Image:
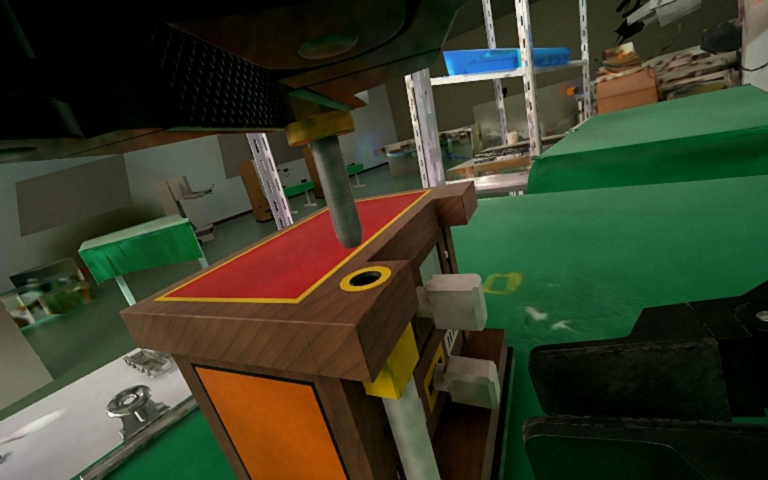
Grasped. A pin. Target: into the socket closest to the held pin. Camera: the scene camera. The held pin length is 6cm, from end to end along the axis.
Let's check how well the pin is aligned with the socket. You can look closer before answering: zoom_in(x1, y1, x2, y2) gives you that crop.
zoom_in(250, 120, 500, 370)
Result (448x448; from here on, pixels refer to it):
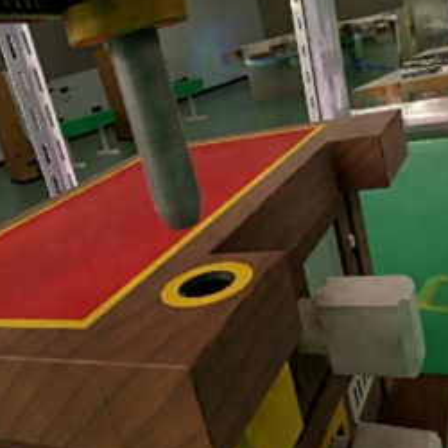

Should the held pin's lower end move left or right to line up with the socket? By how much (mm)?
right, 0.7 mm

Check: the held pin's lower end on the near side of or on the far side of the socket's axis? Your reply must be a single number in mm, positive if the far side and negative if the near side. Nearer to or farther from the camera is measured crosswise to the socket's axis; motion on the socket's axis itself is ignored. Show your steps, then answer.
Bottom at (184, 225), socket at (206, 283)
Gap along the axis ≈ 9.8 mm
Pushed straight in, it lands at (204, 293)
Its miss has a component of 9.3 px to the near side
Scale that way ≈ 2.95 px/mm
Offset = 9.3 / 2.95 = 3.2 mm
Answer: -3.2

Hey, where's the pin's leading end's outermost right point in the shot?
(203, 220)

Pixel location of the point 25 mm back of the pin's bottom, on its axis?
(128, 24)

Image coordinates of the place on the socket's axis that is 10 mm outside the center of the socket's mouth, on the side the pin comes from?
(187, 215)

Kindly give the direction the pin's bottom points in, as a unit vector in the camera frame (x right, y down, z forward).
[0.23, 0.93, 0.28]

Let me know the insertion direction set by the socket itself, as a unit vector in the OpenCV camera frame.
[0.24, 0.93, 0.30]

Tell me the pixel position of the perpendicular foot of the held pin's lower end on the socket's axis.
(188, 217)
